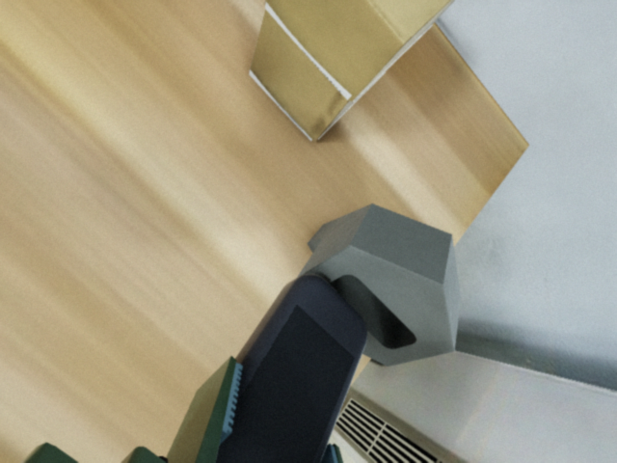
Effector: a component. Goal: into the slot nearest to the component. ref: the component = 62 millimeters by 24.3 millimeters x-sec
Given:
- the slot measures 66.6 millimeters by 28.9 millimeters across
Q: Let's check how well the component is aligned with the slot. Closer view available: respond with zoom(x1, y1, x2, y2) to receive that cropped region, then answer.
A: zoom(160, 113, 510, 463)
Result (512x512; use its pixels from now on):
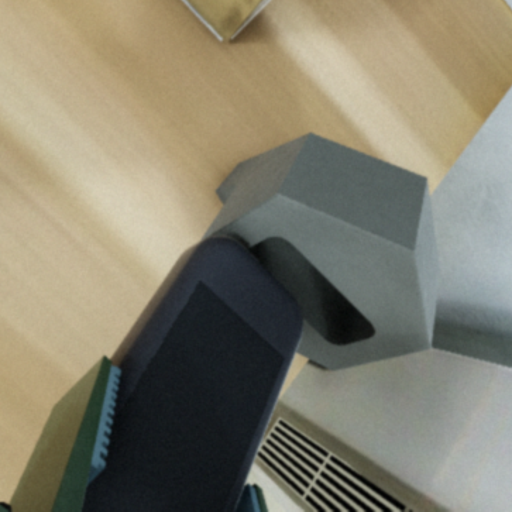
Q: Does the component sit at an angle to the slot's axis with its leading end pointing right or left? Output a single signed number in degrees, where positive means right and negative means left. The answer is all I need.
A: +1
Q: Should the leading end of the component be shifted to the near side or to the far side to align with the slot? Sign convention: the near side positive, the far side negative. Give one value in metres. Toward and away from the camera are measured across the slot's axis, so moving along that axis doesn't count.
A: -0.0020
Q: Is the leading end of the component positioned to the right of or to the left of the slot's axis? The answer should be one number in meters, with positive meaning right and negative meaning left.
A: -0.0261
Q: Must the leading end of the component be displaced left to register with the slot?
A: no
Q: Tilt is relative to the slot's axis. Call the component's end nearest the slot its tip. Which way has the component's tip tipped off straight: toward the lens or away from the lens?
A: Toward the lens, by 4°.
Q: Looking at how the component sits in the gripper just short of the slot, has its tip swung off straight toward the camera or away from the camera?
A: Its tip has swung 4° toward the camera.
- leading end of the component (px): [253, 271]
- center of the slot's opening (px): [308, 293]
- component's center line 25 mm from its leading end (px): [230, 315]
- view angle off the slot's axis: 51°
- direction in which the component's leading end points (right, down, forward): [0.44, -0.61, 0.67]
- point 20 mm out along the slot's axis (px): [295, 328]
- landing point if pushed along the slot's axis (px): [256, 265]
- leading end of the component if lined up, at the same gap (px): [306, 299]
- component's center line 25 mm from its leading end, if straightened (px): [232, 313]
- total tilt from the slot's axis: 4°
